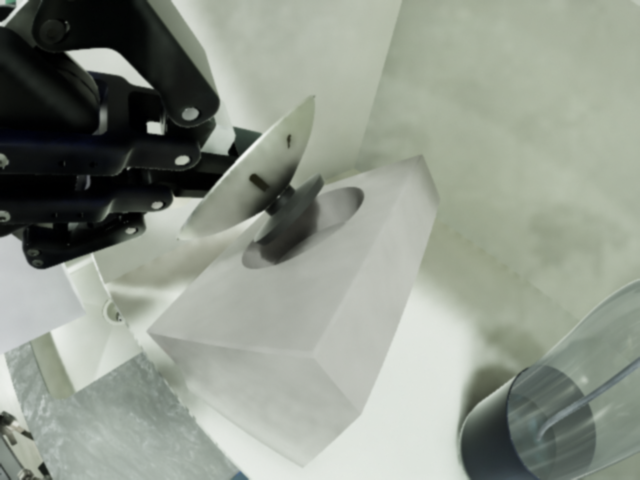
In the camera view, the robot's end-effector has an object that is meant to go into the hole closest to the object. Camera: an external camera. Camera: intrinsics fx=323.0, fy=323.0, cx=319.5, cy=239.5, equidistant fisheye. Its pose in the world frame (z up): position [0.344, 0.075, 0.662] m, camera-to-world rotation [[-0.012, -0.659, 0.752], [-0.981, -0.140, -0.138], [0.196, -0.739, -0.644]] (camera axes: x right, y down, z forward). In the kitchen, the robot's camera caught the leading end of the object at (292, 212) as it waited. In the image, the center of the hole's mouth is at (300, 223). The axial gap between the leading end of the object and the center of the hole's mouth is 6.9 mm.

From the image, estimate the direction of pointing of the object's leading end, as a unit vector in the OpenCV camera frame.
[0.70, 0.66, 0.27]
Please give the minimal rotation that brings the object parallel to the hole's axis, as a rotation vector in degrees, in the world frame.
[16, -3, -3]
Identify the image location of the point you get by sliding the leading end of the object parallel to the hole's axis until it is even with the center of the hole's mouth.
(300, 224)
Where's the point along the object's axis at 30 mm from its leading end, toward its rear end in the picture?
(242, 165)
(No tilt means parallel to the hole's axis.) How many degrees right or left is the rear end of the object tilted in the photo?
15° left.
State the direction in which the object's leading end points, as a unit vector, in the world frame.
[-0.24, -0.81, -0.53]
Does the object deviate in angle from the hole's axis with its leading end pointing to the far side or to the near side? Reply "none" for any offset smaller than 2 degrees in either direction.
Near side
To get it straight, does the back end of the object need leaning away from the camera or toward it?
Toward the camera
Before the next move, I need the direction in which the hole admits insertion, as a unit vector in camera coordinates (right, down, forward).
[0.47, 0.80, 0.37]
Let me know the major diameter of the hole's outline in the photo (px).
141 px
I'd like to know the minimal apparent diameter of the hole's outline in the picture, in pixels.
44 px
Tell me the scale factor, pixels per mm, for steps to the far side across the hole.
0.7
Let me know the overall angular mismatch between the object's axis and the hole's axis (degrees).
16 degrees
